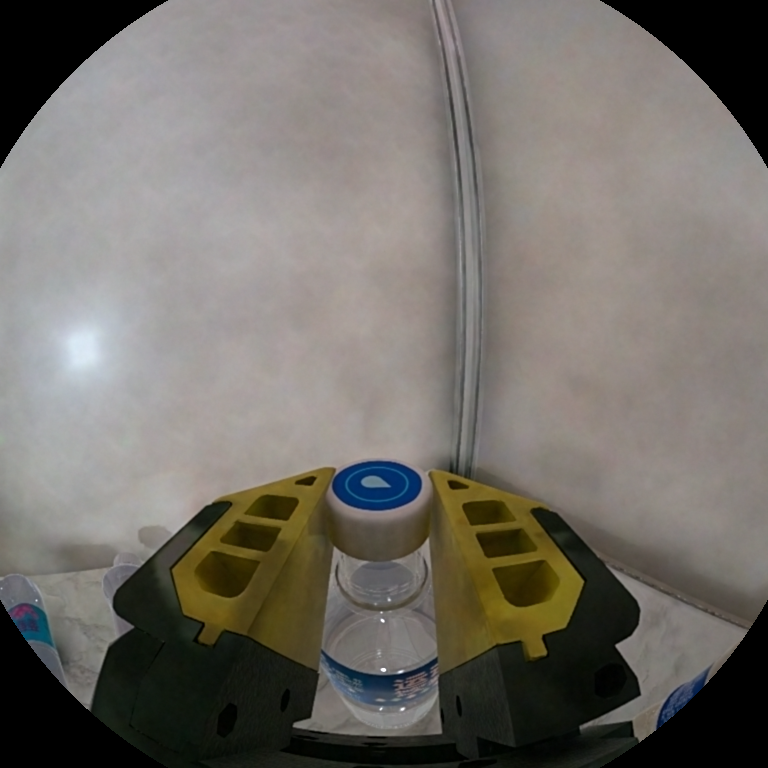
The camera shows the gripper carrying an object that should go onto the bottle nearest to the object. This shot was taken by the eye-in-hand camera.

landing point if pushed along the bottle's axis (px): (379, 537)
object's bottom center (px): (378, 524)
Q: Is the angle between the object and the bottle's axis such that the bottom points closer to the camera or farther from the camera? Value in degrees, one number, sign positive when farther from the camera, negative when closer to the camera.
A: -1
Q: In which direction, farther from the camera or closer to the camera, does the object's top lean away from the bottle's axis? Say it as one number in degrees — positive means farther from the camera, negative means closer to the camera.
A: 1
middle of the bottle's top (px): (379, 541)
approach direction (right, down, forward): [0.03, 0.96, 0.28]
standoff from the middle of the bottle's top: 5.8 mm
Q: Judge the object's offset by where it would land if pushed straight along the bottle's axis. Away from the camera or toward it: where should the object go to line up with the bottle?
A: Toward it
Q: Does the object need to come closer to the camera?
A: Yes.
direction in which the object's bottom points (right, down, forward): [0.02, 0.96, 0.27]
